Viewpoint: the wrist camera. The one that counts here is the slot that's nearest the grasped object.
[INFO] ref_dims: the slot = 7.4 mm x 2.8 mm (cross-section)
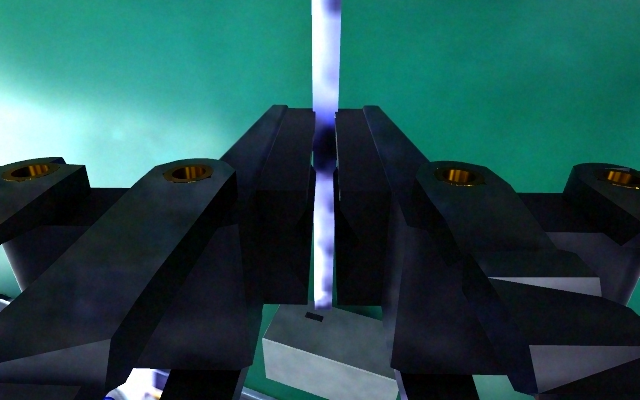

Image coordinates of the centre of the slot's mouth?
[314, 316]
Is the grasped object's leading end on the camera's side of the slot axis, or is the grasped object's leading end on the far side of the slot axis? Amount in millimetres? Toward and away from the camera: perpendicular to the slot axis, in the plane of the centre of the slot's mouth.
4 mm to the camera's side
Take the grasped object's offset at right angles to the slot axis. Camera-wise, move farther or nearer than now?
Farther
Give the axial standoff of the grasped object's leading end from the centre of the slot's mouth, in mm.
11
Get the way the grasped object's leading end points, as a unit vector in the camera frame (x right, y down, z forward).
[0.00, 0.80, 0.59]
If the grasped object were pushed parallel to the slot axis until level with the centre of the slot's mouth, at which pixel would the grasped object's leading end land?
[322, 324]
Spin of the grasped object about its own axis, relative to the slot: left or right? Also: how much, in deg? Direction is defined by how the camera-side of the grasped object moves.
16.1 deg right
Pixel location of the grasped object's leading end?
[323, 307]
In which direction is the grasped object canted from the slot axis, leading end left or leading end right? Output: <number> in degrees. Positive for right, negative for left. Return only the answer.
1.4
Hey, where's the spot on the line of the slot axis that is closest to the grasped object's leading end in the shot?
[314, 299]
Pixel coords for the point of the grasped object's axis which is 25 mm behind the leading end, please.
[323, 262]
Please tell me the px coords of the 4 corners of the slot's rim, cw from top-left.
[307, 311], [323, 316], [321, 322], [304, 316]
